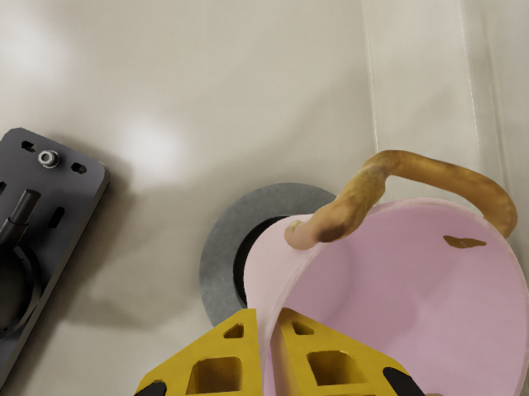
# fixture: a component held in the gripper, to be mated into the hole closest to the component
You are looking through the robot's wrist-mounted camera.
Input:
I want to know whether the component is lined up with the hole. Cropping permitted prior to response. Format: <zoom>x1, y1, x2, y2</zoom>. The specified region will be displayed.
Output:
<zoom>180, 96, 480, 396</zoom>
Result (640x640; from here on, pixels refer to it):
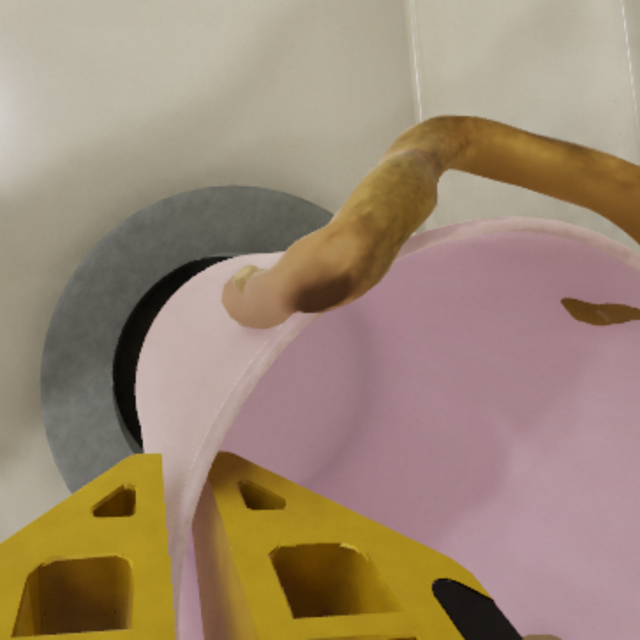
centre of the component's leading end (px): x=257, y=377
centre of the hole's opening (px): x=238, y=378
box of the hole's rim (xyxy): [112, 253, 360, 508]
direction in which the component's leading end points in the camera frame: [-0.27, -0.06, 0.96]

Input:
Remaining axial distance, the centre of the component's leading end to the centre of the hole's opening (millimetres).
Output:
Unclear when looking along the axis: about 11 to 33 mm. A side view would settle it.
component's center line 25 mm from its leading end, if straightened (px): x=279, y=391
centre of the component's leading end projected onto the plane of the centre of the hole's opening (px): x=243, y=368

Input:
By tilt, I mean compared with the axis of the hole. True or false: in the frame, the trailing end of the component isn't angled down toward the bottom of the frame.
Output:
False

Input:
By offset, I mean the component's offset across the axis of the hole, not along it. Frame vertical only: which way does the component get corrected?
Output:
Toward the bottom

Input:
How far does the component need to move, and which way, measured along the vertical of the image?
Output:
2.8 mm toward the bottom

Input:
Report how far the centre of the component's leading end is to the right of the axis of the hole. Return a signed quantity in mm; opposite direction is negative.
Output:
1.7

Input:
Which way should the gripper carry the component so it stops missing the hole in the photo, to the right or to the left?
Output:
It should carry it to the left.

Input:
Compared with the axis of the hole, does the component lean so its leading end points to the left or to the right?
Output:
left

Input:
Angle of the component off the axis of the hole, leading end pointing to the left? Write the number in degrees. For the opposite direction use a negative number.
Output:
11
